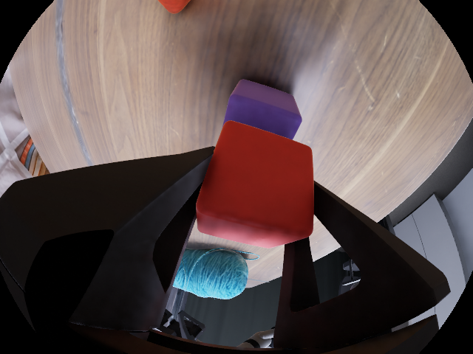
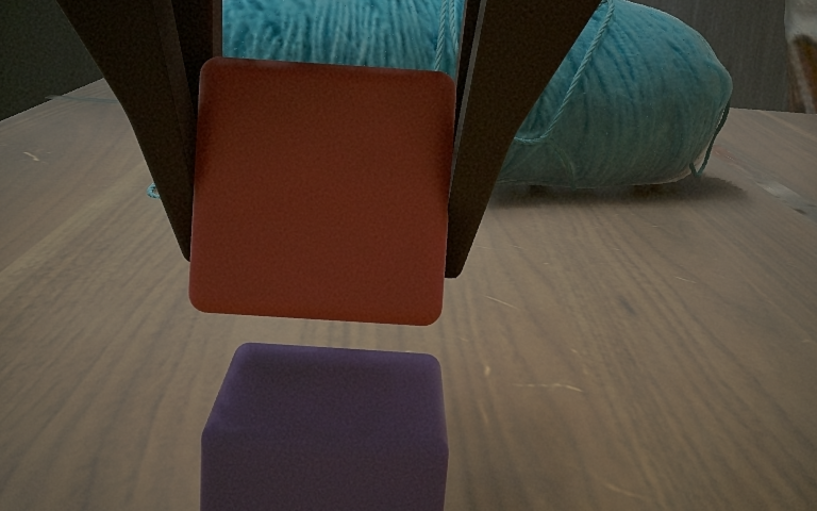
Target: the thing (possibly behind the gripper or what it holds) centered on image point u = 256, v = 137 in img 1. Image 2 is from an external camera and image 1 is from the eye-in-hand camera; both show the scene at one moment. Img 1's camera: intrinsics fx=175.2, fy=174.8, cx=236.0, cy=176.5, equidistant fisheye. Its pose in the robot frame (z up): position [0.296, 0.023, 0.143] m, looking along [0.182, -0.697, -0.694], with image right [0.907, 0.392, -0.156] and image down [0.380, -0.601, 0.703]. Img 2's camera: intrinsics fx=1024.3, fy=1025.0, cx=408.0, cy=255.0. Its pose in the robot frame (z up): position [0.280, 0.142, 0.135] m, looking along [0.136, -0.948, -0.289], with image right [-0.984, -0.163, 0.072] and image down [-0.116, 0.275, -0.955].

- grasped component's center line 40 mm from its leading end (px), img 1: (244, 232)
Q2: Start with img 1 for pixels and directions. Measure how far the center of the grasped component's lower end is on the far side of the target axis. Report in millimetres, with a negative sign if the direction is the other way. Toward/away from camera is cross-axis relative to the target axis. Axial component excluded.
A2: 3
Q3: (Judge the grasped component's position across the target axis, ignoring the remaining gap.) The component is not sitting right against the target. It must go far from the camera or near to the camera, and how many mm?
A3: Near to the camera, by 3 mm.
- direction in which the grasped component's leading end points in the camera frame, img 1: [0.20, -0.84, 0.50]
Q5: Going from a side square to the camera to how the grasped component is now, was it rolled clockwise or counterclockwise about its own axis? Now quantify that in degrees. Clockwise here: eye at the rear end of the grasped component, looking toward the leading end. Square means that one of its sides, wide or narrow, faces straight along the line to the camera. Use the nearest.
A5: clockwise, 11.8 degrees
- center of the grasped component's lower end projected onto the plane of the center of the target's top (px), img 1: (260, 141)
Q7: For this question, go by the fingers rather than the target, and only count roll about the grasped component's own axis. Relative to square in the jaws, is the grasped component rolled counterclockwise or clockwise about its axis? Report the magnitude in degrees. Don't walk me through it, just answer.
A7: counterclockwise, 0.4 degrees
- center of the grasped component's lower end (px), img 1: (258, 156)
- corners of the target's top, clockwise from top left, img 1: (230, 95), (303, 119), (276, 171), (217, 154)
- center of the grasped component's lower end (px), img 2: (322, 308)
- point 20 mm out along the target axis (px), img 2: (338, 282)
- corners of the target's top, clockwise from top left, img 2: (239, 337), (438, 350), (447, 443), (202, 428)
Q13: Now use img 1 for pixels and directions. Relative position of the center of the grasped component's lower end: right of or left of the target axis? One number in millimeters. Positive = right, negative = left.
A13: 2
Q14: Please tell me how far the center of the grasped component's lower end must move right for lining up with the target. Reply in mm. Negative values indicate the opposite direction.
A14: -2
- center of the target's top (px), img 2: (333, 385)
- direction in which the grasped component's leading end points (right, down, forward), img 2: [-0.06, 1.00, 0.05]
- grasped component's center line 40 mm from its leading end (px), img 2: (335, 86)
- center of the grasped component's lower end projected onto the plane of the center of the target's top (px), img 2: (318, 379)
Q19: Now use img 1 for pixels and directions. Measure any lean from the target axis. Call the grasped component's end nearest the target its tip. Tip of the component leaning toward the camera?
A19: Yes
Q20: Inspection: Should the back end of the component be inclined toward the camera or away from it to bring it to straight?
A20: The back end should be inclined 13.7° toward the camera.
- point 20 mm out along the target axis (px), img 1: (253, 159)
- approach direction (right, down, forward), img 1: [0.16, -0.70, 0.69]
